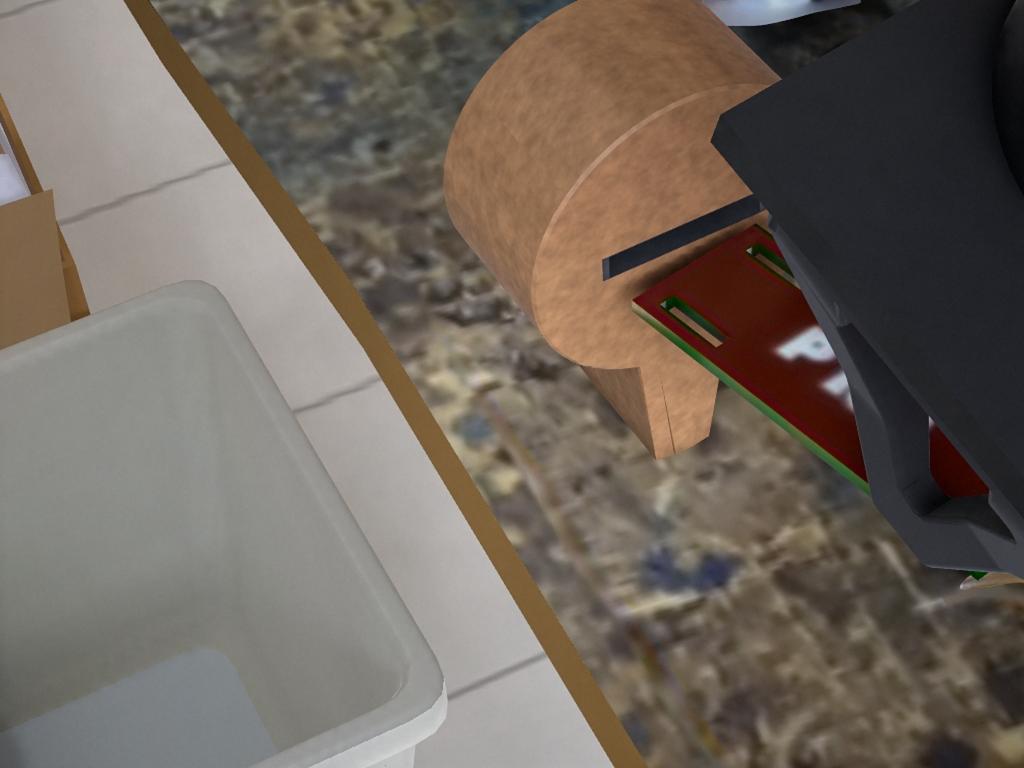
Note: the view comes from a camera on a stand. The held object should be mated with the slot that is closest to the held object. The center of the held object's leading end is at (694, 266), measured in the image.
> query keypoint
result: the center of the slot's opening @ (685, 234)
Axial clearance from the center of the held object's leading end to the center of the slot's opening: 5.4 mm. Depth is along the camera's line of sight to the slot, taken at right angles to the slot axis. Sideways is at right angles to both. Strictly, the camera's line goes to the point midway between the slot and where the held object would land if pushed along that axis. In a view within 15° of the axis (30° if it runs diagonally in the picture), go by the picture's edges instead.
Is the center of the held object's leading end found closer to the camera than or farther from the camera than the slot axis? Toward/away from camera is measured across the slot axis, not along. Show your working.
Leading end at (694, 266), slot at (685, 234)
Gap along the axis ≈ 5.4 mm
Pushed straight in, it lands at (678, 248)
Its miss has a component of 5.3 px farther from the camera
Scale that way ≈ 3.49 px/mm
Offset = 5.3 / 3.49 = 1.5 mm
Final answer: Farther

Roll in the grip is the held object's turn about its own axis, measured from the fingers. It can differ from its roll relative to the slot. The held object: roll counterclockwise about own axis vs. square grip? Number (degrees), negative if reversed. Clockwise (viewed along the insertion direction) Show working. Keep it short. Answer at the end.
Across its leading end, its midline runs from (631, 305) to (755, 228)
Square in the fingers, that would run from (632, 307) to (755, 226)
So it's rolled about 2° clockwise
Final answer: -2

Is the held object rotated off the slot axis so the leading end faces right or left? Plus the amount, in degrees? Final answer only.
Left, 9°

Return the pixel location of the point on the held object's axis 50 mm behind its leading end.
(902, 421)

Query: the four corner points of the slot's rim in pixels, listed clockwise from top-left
(609, 257), (760, 191), (759, 211), (609, 277)

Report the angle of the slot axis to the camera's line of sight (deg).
53°

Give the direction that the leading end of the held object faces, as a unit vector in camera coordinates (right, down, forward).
[-0.62, -0.52, 0.59]

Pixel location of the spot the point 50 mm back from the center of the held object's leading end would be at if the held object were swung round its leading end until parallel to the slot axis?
(863, 453)

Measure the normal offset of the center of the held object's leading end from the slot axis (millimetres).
3.0 mm
